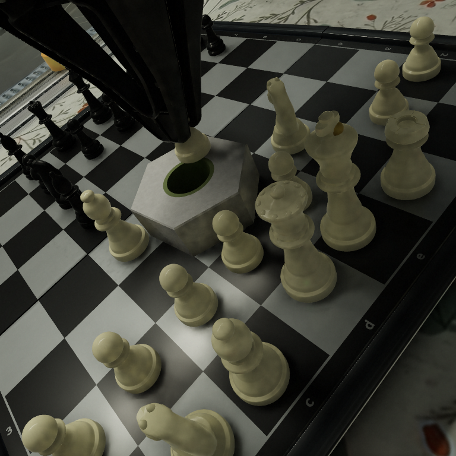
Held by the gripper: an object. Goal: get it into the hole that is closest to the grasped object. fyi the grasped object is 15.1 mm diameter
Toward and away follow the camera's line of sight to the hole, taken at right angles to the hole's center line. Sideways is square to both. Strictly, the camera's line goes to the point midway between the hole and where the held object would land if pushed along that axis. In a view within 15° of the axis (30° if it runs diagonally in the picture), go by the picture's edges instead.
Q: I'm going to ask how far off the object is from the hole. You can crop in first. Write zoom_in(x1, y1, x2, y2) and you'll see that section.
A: zoom_in(130, 80, 280, 230)
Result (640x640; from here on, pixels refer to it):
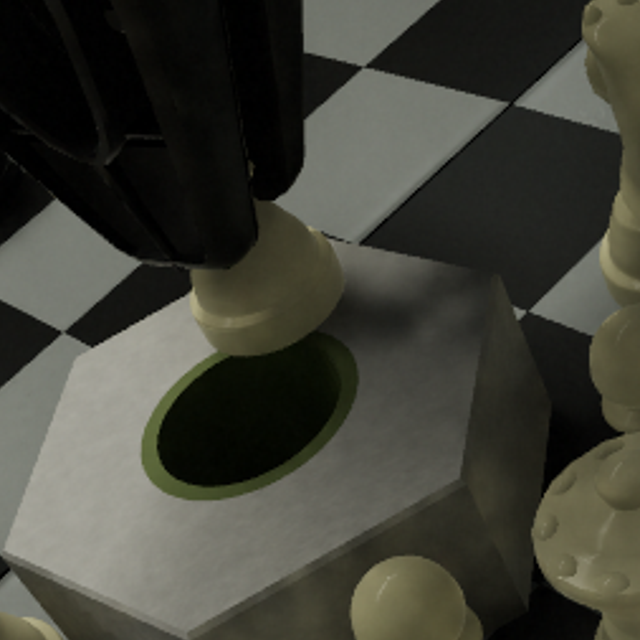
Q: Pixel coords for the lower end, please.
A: [274, 304]
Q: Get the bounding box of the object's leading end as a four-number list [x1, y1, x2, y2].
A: [205, 253, 346, 358]
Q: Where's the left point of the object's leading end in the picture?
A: [208, 342]
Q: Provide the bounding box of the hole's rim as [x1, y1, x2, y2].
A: [157, 341, 341, 486]
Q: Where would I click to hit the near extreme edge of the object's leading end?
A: [297, 342]
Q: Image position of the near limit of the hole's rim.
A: [277, 467]
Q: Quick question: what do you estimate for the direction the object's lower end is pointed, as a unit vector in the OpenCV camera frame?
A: [0.34, 0.62, 0.71]
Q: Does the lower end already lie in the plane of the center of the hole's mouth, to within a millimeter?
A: Yes
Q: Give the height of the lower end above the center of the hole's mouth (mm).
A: 0
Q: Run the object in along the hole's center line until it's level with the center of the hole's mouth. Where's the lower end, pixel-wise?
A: [275, 305]
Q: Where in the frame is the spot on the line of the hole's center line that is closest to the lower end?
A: [247, 411]
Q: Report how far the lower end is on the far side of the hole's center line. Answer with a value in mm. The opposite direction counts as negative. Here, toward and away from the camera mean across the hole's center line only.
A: 13
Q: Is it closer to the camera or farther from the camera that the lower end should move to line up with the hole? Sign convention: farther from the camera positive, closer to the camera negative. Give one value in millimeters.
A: -13
